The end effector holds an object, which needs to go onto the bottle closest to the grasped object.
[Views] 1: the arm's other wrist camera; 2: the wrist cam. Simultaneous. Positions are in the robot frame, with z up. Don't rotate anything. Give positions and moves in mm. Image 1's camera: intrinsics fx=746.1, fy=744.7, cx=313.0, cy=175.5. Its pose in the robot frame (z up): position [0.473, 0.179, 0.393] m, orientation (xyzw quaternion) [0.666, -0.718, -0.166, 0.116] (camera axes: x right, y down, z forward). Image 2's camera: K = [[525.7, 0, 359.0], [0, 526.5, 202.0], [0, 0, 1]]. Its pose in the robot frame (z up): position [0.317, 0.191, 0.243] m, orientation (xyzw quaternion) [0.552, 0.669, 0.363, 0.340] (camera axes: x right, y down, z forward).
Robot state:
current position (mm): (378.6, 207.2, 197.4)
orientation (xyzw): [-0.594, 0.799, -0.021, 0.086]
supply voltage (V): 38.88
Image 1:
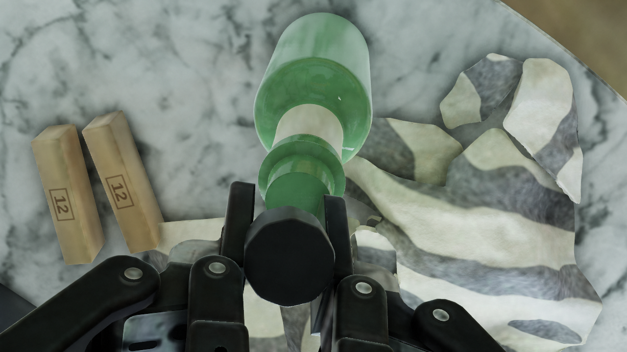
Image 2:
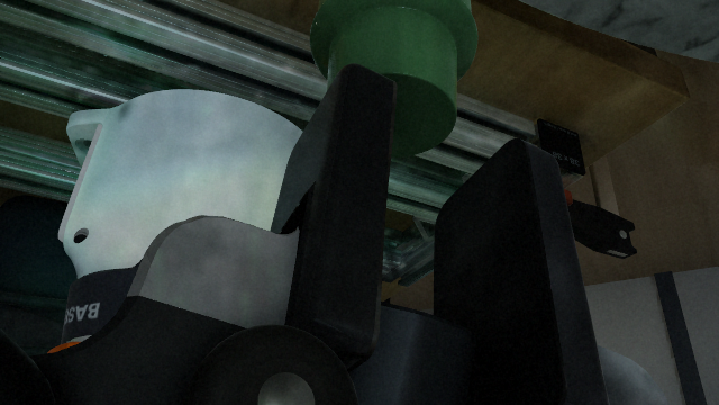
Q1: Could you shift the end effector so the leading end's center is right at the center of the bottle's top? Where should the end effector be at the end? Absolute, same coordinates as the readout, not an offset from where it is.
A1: (377.1, 206.4, 166.8)
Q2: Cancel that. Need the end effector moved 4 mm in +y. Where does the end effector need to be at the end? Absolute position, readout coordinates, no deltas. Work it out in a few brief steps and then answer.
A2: Now at (378.6, 207.2, 197.4)
Move by (0.0, 4.0, 0.0)
x: 378.6 + 0.0 = 378.6
y: 207.2 + 4.0 = 211.2
z: 197.4 + 0.0 = 197.4
So: (378.6, 211.2, 197.4)
